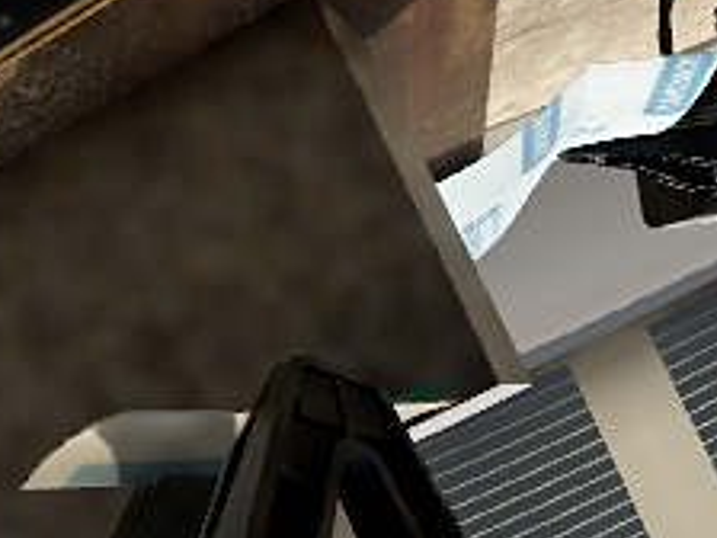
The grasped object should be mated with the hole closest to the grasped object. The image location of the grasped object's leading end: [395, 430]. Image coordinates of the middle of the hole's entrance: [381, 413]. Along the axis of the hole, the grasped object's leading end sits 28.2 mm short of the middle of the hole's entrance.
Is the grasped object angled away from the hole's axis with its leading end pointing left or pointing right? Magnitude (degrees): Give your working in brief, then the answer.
Leading end at [395, 430]
50 mm back along its center line: [69, 446]
If it were straight, that would be at [252, 446]
The difference has a component of 207.2 px left
At about 9.31 px/mm, that's 207.2 / 9.31 = 22.3 mm
Its back end leans asin(22.3 / 50) = 26° that way, so its leading end points right
Final answer: 26 degrees right

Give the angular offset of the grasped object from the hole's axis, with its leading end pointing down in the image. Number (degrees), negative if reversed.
-1

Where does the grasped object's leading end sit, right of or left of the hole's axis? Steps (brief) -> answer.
Leading end at [395, 430], hole at [381, 413]
Gap along the axis ≈ 28.2 mm
Pushed straight in, it lands at [442, 424]
Its miss has a component of 60.8 px right
Scale that way ≈ 6.27 px/mm
Offset = 60.8 / 6.27 = 9.7 mm
Final answer: Right

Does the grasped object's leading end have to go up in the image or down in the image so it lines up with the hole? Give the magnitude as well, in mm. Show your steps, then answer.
Leading end at [395, 430], hole at [381, 413]
Gap along the axis ≈ 28.2 mm
Pushed straight in, it lands at [442, 424]
Its miss has a component of 11.8 px down in the image
Scale that way ≈ 6.33 px/mm
Offset = 11.8 / 6.33 = 1.9 mm
Final answer: 1.9 mm up
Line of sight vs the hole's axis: 16 degrees
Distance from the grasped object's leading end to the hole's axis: 9.9 mm
